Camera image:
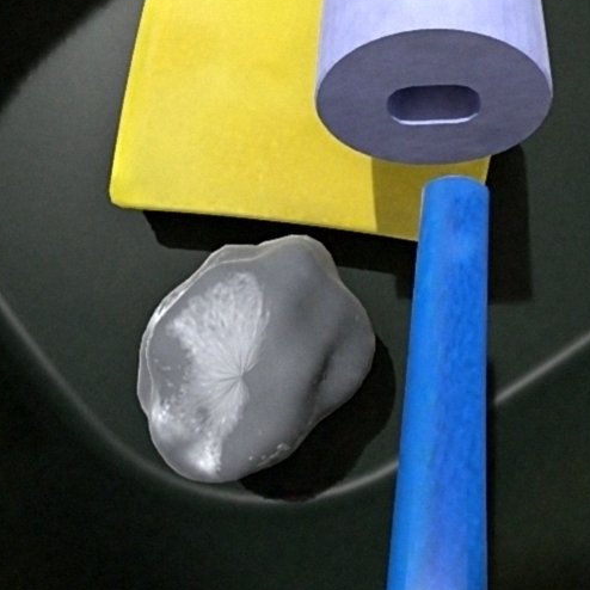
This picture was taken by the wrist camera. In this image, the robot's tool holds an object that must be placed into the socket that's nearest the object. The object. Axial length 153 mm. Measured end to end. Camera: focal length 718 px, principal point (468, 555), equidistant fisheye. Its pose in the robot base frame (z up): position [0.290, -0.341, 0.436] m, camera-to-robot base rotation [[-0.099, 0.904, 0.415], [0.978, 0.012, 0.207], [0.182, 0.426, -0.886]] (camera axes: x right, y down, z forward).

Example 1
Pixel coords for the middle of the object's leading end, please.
(456, 183)

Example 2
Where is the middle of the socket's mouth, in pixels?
(433, 104)

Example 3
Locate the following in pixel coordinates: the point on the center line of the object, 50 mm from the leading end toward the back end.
(440, 548)

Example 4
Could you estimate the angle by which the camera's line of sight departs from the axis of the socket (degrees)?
52°

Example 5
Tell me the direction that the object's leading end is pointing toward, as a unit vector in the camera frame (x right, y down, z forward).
[0.03, -0.99, 0.10]

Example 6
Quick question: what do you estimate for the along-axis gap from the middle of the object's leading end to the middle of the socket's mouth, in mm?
13.8 mm

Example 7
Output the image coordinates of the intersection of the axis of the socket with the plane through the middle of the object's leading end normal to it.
(435, 181)

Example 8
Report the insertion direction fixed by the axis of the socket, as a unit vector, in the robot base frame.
[-0.88, -0.04, -0.47]

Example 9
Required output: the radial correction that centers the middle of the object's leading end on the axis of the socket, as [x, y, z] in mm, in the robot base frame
[0.1, -2.8, 0.0]

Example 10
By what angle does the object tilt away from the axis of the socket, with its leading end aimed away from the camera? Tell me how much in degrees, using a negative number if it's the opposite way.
4

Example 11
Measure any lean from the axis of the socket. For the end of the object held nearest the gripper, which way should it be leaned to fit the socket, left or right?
right

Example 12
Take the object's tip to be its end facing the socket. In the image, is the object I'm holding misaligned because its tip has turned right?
Yes

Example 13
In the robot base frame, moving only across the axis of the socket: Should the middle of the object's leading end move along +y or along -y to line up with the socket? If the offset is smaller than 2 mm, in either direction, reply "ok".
-y
